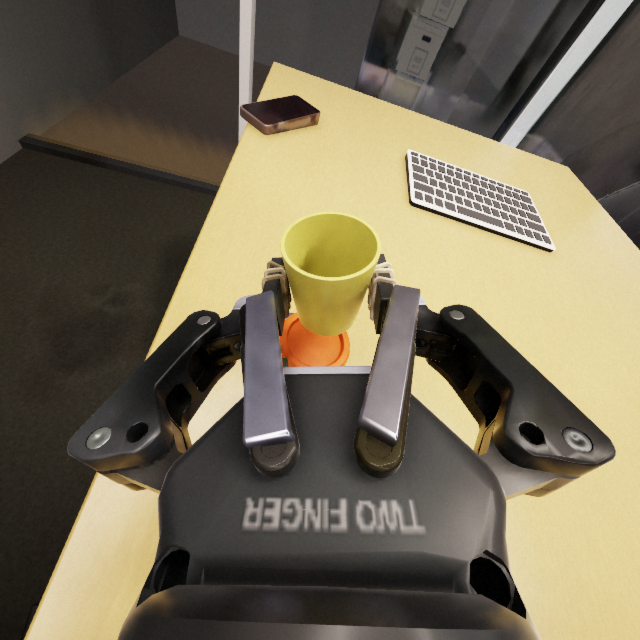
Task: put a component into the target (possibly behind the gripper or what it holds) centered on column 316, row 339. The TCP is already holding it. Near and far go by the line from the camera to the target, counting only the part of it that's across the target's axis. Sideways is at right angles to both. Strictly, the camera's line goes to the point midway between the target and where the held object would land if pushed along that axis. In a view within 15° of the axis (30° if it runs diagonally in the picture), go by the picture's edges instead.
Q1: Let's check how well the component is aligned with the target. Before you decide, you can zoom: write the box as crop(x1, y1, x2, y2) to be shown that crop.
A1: crop(210, 240, 430, 460)
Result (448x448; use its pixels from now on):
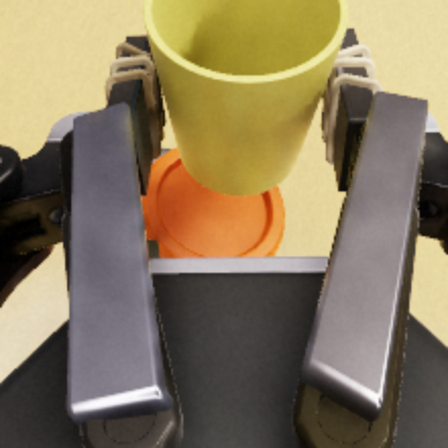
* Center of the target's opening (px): (216, 202)
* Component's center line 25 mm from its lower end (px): (241, 90)
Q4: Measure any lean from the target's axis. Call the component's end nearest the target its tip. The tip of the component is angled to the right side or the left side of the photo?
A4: It is angled to the right side.
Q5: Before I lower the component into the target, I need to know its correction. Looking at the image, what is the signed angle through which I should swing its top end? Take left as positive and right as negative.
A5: -14°
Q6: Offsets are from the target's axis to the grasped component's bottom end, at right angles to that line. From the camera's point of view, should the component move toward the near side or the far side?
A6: Toward the near side.
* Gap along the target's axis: 0.026 m
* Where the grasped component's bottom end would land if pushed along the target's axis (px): (217, 186)
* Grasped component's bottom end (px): (238, 145)
